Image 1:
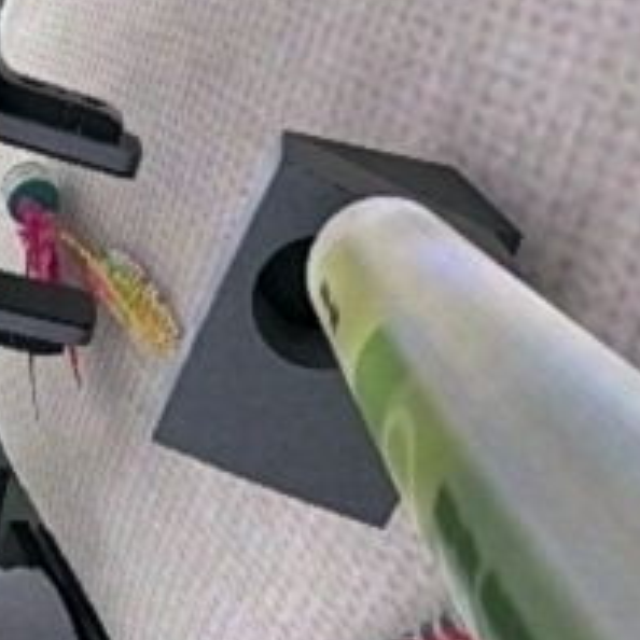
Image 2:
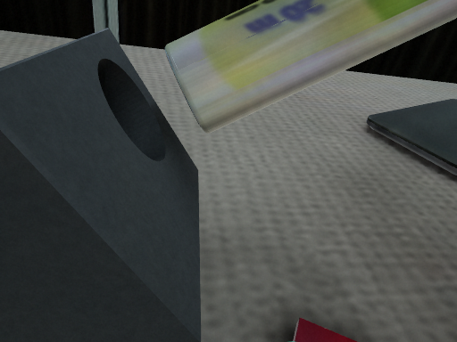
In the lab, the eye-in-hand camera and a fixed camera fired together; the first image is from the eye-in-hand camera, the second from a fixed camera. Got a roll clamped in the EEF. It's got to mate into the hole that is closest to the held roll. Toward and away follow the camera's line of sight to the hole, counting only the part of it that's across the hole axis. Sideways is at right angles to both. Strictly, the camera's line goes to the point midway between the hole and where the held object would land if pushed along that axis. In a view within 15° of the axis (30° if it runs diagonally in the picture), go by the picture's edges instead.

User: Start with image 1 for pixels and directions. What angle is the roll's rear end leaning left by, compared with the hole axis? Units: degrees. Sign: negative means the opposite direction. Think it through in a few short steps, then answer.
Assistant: Leading end at [382, 270]
50 mm back along its center line: [432, 335]
If it were straight, that would be at [408, 350]
The difference has a component of 26.5 px right
At about 5.06 px/mm, that's 26.5 / 5.06 = 5.2 mm
Its rear end leans asin(5.2 / 50) = 6° that way, so its leading end points left
Answer: -6
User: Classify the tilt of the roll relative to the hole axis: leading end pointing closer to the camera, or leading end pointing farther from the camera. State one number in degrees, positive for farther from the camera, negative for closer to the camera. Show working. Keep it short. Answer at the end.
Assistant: Leading end at [382, 270]
50 mm back along its center line: [432, 335]
If it were straight, that would be at [408, 350]
The difference has a component of 9.2 px closer to the camera
At about 4.62 px/mm, that's 9.2 / 4.62 = 2.0 mm
Its rear end leans asin(2.0 / 50) = 2° that way, so its leading end points farther from the camera
Answer: 2
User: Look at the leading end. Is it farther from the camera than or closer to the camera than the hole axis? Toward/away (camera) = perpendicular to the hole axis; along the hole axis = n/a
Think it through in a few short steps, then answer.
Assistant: Image 1: leading end at [382, 270], hole at [323, 304]
Image 2: leading end at [185, 92], hole at [135, 111]
Let g be the gap along the axis, d the offset away from image 1's camera, and s the offset to the right in image 1
s ≈ 16.7 mm
In image 1 it looks -6.7 mm out along the axis: 0.35 g + 0.93 d - 0.09 s = -6.7
In image 2 it looks 20.7 mm out along the axis: 0.95 g - 0.2 d + 0.23 s = 20.7
Solving: g = 15.4 mm, d = -11.4 mm
Answer: Closer
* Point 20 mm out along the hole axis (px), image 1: [326, 332]
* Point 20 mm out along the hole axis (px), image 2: [186, 85]
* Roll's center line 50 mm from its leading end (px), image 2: [297, 39]
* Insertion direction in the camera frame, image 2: [-0.90, 0.42, 0.14]
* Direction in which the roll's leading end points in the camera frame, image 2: [-0.91, 0.42, 0.03]
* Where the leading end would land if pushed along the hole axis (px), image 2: [152, 109]
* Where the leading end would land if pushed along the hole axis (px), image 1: [376, 252]
